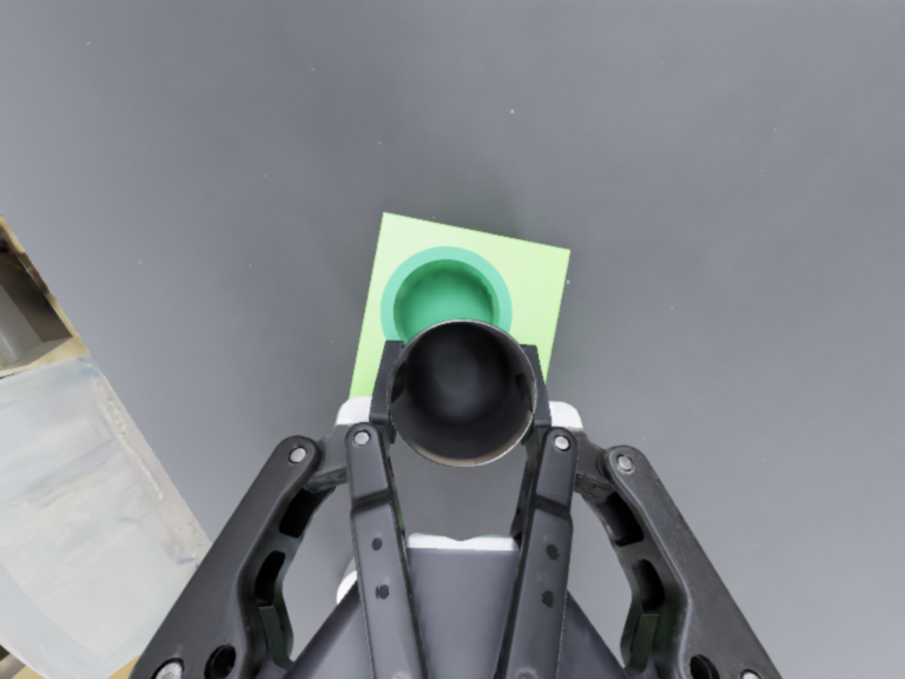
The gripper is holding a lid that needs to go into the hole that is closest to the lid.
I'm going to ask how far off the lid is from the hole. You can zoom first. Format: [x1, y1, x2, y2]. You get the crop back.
[290, 220, 610, 540]
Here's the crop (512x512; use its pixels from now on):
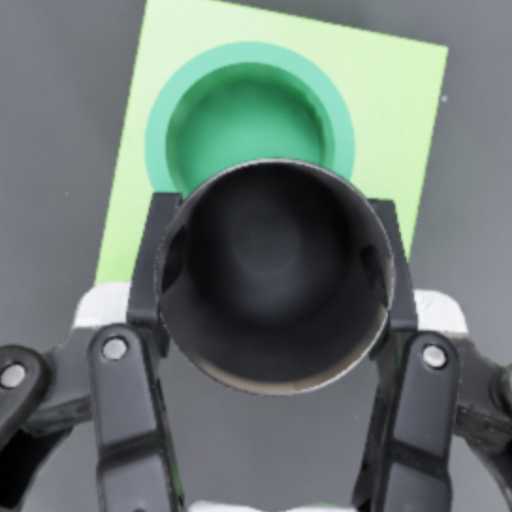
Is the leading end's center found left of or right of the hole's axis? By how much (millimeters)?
5.1 mm right
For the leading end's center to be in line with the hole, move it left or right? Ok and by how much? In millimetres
5.1 mm left
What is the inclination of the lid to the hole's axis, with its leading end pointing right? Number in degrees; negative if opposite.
1
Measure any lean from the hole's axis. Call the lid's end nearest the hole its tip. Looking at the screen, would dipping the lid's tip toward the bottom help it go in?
Yes
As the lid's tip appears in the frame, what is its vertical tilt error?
Tip tilted up
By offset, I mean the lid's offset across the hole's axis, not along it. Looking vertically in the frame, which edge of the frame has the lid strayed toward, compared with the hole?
The bottom edge
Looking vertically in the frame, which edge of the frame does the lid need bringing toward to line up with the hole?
The top edge
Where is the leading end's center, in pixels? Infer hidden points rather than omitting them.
(266, 238)
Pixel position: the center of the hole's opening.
(250, 147)
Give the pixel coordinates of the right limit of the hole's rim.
(335, 148)
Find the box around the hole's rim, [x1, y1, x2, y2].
[165, 62, 334, 232]
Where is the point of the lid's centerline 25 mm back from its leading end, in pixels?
(270, 253)
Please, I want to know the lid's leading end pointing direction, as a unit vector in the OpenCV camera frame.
[-0.03, -0.07, 1.00]
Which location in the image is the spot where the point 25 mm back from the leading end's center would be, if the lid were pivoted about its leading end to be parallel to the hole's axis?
(271, 248)
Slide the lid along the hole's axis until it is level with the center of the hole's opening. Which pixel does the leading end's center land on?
(265, 237)
